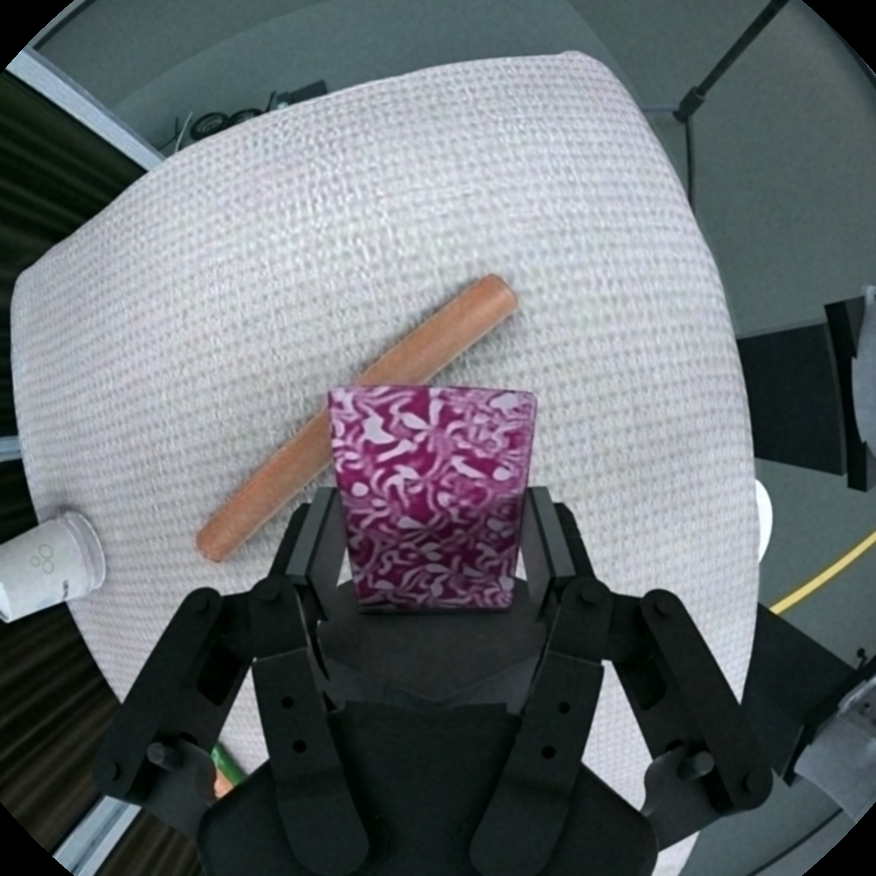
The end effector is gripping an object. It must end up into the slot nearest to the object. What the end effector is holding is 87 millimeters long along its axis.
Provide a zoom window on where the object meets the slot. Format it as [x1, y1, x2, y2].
[290, 360, 640, 710]
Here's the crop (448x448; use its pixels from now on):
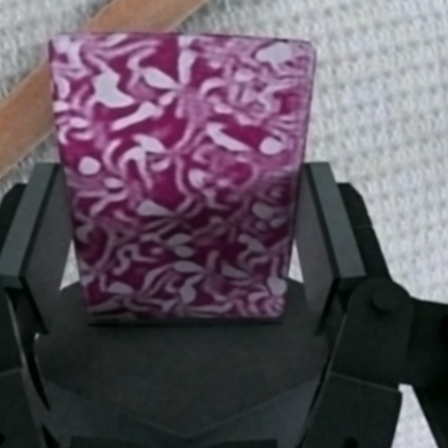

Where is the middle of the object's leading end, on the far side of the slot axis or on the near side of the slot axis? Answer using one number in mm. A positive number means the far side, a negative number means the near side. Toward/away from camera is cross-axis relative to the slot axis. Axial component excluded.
-0.6

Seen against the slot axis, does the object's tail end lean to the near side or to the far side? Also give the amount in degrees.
18.0° to the near side

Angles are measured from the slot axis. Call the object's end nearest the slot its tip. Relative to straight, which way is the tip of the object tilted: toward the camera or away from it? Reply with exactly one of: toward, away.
away

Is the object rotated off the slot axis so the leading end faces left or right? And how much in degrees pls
0.9° right
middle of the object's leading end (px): (186, 320)
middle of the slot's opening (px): (185, 325)
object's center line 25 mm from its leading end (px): (184, 258)
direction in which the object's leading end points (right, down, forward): [0.02, 0.92, 0.39]
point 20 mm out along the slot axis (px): (184, 265)
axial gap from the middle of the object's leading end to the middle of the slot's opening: 2.0 mm
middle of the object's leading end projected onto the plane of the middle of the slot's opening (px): (186, 326)
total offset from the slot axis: 0.7 mm
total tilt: 18.0°
